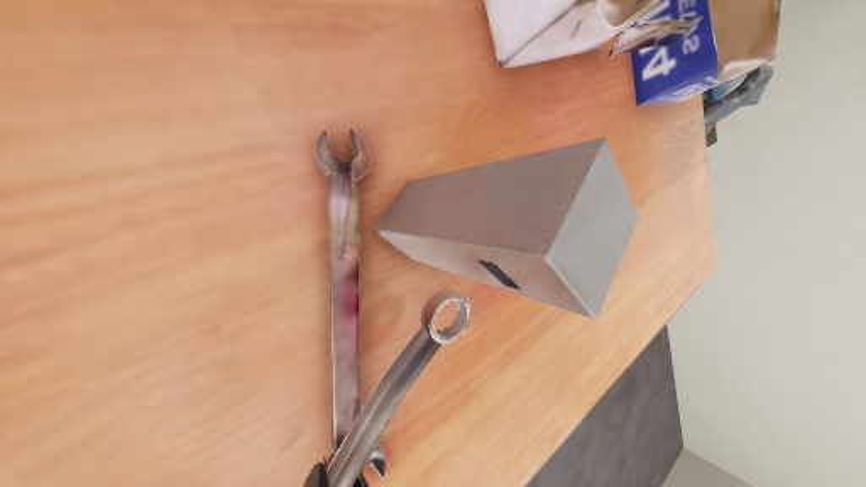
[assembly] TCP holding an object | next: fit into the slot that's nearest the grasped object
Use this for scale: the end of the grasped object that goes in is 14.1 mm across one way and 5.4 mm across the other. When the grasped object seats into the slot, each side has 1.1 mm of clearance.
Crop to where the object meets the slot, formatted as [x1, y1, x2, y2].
[340, 137, 690, 487]
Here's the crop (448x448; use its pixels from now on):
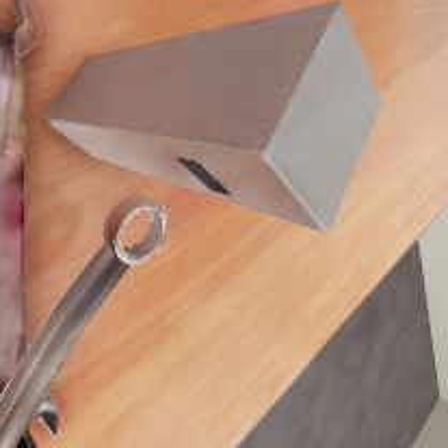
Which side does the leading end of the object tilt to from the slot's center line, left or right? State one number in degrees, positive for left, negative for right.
-1
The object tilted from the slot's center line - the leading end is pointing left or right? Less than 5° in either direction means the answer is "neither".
neither
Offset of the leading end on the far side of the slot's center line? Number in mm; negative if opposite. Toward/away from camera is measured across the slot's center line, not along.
-7
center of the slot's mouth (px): (204, 177)
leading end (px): (154, 200)
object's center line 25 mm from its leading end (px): (91, 308)
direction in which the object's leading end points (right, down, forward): [0.52, -0.84, 0.13]
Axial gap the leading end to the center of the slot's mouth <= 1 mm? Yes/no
no
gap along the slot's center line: 12 mm
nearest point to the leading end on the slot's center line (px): (181, 220)
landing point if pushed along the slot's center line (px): (180, 154)
